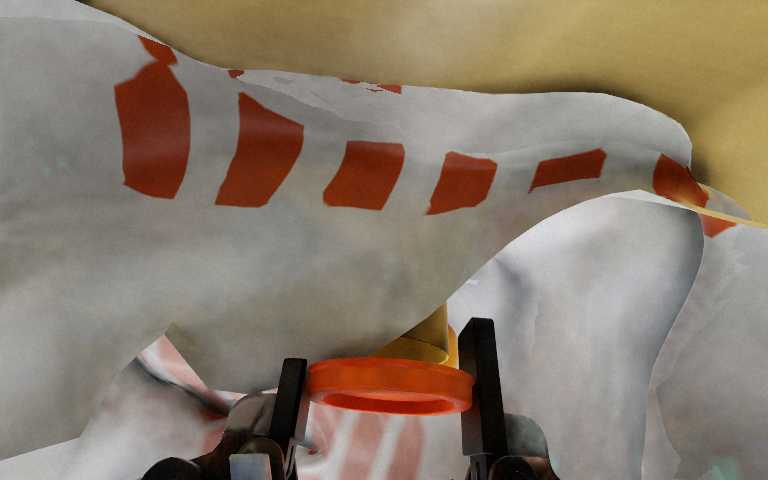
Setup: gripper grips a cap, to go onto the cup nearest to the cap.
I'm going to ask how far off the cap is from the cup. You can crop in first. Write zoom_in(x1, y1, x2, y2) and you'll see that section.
zoom_in(240, 150, 570, 480)
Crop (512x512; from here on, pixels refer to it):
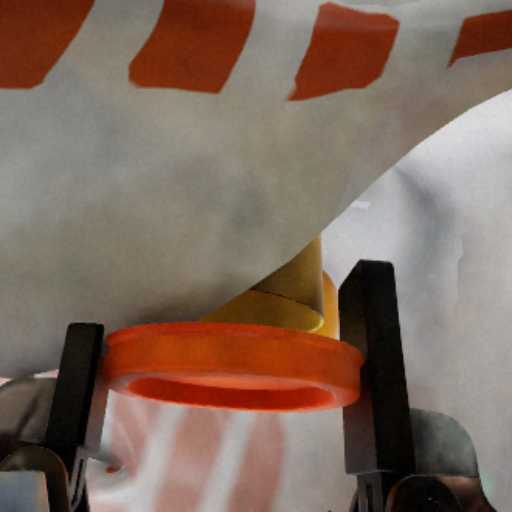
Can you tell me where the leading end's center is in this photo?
(232, 353)
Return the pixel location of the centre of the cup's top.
(228, 314)
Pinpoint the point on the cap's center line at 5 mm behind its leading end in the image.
(231, 379)
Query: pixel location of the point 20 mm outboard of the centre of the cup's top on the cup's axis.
(219, 404)
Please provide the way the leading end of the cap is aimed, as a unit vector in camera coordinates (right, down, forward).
[0.04, -0.85, 0.53]
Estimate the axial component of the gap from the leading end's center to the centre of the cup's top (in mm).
12.3
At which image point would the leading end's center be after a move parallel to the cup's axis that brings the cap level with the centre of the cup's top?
(237, 293)
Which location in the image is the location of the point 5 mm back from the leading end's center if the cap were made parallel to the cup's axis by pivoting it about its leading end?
(229, 379)
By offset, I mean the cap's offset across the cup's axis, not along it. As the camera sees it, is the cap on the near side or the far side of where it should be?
the near side
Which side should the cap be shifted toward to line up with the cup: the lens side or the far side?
the far side
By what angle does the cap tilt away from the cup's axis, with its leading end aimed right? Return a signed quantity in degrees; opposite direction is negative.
-4
